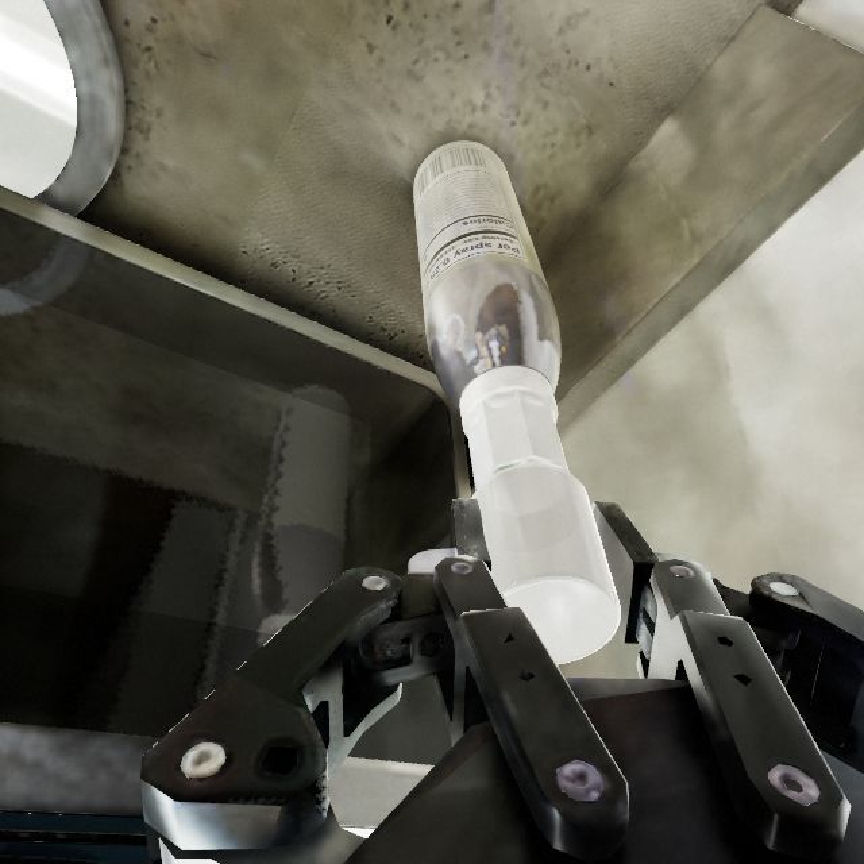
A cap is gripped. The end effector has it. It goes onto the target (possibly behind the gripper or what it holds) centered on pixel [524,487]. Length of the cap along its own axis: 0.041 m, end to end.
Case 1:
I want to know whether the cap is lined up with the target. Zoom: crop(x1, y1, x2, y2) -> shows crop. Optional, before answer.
crop(370, 380, 690, 700)
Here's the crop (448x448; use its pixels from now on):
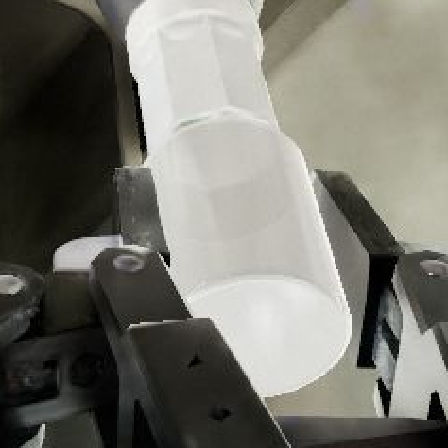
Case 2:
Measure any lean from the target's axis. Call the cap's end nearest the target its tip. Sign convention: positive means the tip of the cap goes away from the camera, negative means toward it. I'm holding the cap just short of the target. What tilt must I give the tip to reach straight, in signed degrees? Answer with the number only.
-13
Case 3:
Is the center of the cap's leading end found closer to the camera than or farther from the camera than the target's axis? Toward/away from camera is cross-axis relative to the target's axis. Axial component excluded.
Farther
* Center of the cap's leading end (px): [221, 184]
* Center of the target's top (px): [216, 151]
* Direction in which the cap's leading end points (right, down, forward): [0.00, -0.55, 0.83]
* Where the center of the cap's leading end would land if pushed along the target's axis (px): [215, 155]
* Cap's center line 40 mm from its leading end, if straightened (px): [261, 365]
